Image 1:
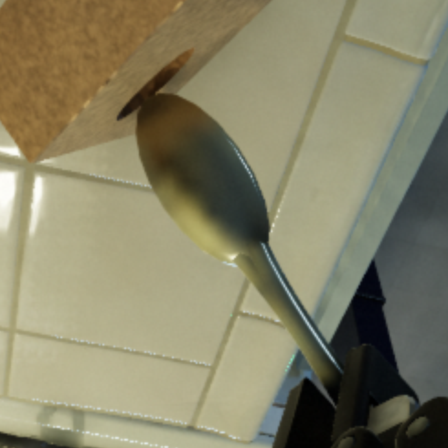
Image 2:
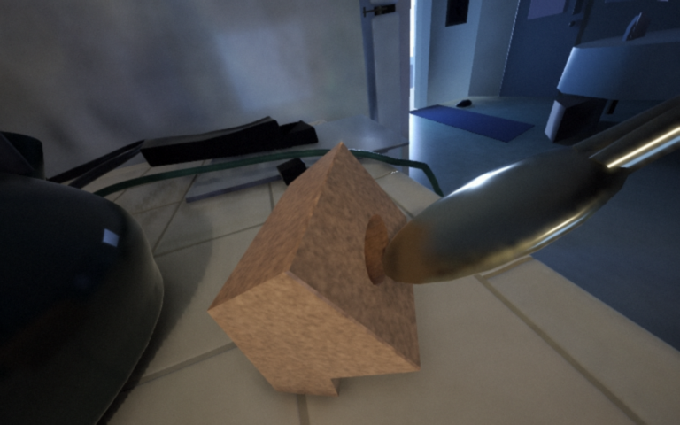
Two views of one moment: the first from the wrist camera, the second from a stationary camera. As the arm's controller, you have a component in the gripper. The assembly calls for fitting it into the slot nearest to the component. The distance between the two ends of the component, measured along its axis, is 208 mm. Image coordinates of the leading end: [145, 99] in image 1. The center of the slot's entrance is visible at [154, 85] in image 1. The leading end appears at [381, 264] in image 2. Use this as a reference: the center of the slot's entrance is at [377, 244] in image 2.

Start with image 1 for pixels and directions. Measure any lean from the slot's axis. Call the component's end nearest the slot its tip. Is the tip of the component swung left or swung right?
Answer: It's swung right.

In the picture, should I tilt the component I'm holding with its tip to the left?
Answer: Yes

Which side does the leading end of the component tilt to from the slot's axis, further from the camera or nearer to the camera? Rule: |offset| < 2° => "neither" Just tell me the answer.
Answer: Further

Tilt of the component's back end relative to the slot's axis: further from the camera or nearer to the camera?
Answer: Nearer

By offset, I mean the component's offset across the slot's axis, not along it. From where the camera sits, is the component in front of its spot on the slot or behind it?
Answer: behind

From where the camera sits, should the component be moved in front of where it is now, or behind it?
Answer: in front
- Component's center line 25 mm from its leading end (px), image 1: [189, 164]
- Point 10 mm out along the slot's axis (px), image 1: [174, 111]
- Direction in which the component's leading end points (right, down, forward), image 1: [-0.55, -0.80, 0.24]
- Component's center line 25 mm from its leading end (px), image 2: [450, 229]
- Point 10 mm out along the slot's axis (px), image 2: [402, 233]
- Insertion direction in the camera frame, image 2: [-0.73, 0.44, 0.52]
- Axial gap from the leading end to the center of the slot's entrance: 0.1 mm
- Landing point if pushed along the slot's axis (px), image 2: [381, 264]
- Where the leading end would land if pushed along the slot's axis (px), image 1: [144, 98]
